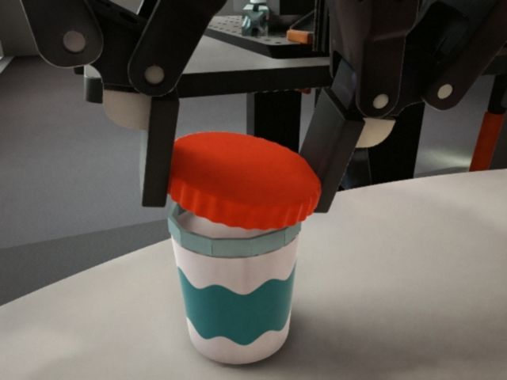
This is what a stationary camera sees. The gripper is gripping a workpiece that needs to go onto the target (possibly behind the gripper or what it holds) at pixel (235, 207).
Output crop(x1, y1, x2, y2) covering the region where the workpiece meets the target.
crop(130, 60, 370, 300)
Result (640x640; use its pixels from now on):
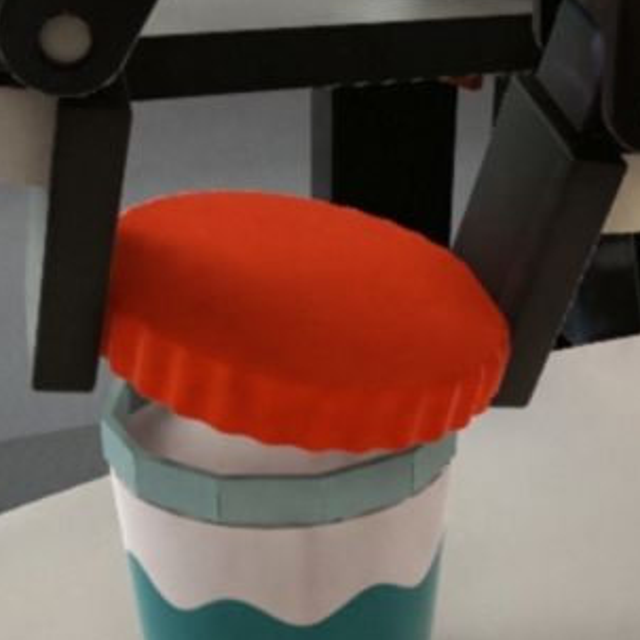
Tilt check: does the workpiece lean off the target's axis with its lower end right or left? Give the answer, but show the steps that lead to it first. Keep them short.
Lower end at (292, 333)
10 mm back along its center line: (307, 261)
If it were straight, that would be at (289, 256)
The difference has a component of 17.2 px right
At about 8.37 px/mm, that's 17.2 / 8.37 = 2.1 mm
Its top leans asin(2.1 / 10) = 12° that way, so its lower end points left
Final answer: left
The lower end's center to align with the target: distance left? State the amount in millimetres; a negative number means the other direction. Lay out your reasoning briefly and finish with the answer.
Lower end at (292, 333), target at (280, 394)
Gap along the axis ≈ 9.8 mm
Pushed straight on, it lands at (294, 404)
Its miss has a component of 13.1 px right
Scale that way ≈ 7.84 px/mm
Offset = 13.1 / 7.84 = 1.7 mm
Final answer: 1.7
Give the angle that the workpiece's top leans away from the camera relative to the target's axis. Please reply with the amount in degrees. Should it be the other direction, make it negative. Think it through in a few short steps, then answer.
If it were straight, the workpiece would be seen about 68° from end-on
It's seen about 62° from end-on
Its top leans 68 - 62 = 6° toward the camera, so its lower end points away from the camera
Final answer: -6
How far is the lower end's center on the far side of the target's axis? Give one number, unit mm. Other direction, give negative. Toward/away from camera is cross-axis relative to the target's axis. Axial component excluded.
-3.2
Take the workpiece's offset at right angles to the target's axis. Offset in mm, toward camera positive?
3.2 mm
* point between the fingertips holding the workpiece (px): (275, 368)
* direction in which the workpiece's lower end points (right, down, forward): [-0.20, 0.86, 0.48]
